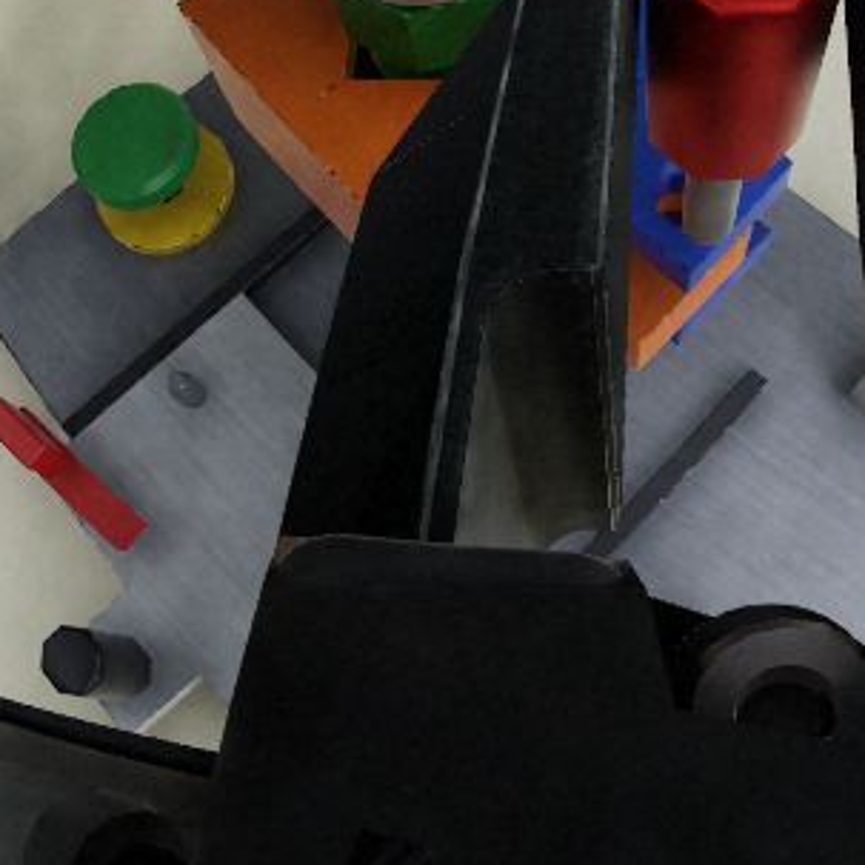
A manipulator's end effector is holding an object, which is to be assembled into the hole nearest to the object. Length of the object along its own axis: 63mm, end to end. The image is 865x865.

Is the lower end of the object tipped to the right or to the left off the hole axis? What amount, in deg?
right, 1°
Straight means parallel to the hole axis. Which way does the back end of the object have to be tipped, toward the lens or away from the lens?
Away from the lens
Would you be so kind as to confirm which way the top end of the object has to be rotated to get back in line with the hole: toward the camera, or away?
Away
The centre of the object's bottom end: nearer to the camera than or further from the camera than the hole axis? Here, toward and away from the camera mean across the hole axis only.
nearer
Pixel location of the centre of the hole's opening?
(684, 195)
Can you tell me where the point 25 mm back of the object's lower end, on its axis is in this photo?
(717, 150)
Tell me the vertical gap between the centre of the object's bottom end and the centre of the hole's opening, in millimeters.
4.5 mm
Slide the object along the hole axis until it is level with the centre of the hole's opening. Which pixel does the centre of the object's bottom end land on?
(702, 250)
